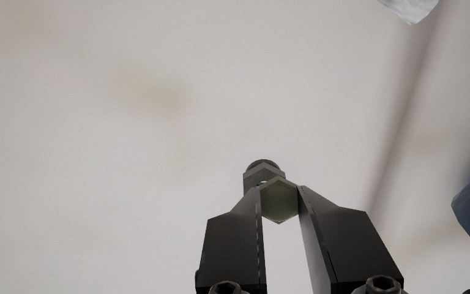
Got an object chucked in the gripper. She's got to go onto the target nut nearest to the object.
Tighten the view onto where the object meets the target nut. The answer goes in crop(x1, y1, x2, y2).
crop(200, 120, 320, 240)
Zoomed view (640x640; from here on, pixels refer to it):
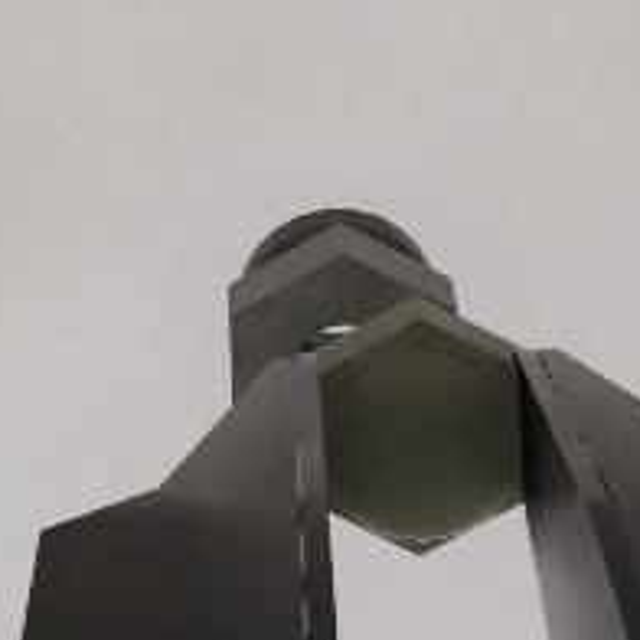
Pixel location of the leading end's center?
(415, 407)
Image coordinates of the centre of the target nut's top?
(346, 378)
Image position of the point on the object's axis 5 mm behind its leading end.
(421, 447)
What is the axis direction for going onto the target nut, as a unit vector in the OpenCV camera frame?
[0.01, -0.35, 0.94]
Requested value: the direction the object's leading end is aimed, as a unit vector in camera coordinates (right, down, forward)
[0.02, -0.35, 0.94]
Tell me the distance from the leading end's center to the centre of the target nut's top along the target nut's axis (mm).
8.3
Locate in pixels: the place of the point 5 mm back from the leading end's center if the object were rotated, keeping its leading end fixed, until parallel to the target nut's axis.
(421, 448)
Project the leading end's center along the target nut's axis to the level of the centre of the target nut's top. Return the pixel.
(404, 345)
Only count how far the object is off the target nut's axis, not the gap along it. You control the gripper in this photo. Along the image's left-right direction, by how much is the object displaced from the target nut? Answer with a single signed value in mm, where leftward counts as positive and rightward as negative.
-3.8 mm
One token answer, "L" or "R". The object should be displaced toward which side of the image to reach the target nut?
L
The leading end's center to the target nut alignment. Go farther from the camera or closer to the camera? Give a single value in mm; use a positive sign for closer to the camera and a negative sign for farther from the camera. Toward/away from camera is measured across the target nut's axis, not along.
-1.7
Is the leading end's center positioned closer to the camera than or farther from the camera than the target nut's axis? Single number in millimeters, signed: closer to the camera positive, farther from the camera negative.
1.7
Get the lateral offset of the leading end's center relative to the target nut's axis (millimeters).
4.2
